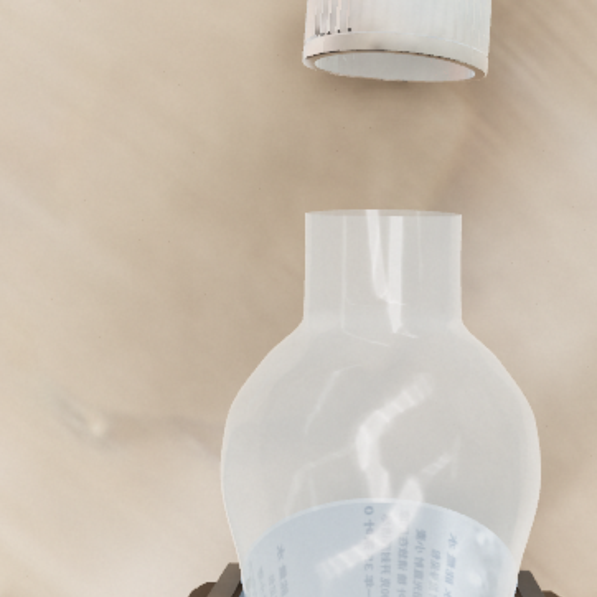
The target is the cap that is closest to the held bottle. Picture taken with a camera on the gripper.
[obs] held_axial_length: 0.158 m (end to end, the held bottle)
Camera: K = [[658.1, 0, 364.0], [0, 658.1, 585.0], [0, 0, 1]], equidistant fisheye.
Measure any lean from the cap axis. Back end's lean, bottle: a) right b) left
a
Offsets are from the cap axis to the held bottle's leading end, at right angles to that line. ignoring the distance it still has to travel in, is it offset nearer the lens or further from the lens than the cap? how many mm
nearer the lens, 8.9 mm
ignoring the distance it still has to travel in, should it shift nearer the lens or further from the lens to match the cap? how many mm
further from the lens, 8.9 mm
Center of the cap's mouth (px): [394, 67]
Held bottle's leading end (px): [383, 212]
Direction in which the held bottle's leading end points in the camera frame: [0.00, -0.82, -0.57]
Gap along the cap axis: 26.9 mm
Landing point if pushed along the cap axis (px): [394, 58]
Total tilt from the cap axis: 3°
